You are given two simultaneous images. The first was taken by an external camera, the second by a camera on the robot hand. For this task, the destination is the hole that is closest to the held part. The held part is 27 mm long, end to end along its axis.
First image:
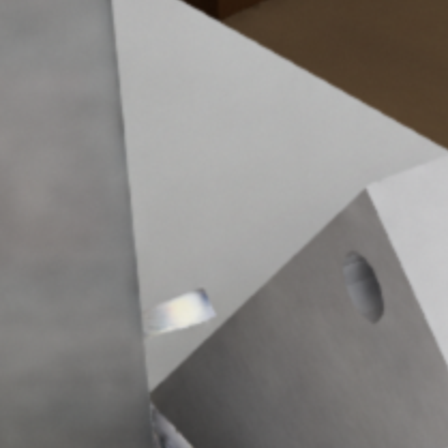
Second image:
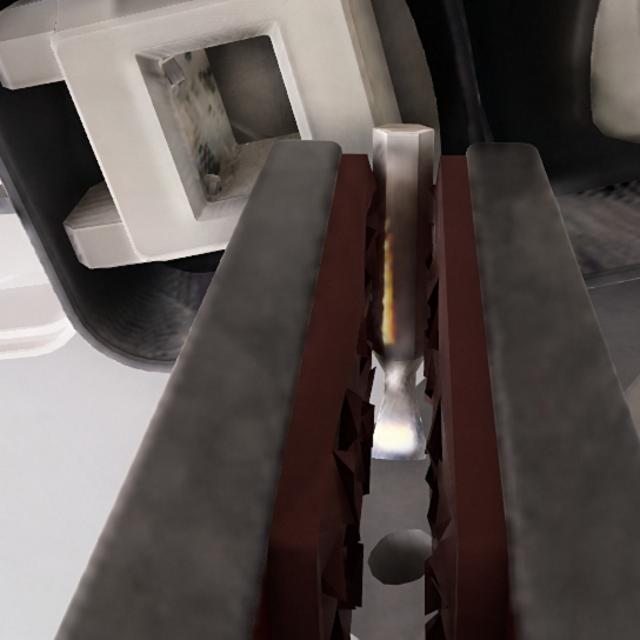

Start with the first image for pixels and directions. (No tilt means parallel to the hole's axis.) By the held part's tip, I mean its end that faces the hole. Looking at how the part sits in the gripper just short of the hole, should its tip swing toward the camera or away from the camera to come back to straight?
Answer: Its tip should swing 19° away from the camera.

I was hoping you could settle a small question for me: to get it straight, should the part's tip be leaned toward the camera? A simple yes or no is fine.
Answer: No
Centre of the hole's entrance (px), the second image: x=402, y=556

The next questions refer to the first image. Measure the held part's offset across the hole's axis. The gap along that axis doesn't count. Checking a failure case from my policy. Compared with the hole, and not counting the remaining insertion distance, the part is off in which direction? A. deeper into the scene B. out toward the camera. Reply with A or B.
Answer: A

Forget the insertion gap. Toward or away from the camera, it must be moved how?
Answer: Toward the camera
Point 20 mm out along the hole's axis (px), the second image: x=343, y=378
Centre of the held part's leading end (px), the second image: x=398, y=457
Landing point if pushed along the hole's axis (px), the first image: x=344, y=249
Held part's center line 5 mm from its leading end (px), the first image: x=150, y=322
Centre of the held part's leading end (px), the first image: x=208, y=300

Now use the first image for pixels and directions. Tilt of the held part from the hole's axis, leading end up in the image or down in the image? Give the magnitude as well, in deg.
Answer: 0 degrees

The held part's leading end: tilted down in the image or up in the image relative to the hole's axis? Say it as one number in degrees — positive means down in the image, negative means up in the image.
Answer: 0
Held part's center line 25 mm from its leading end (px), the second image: x=403, y=157
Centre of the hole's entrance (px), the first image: x=363, y=286
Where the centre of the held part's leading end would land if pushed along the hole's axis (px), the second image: x=434, y=569
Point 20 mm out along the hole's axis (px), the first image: x=149, y=369
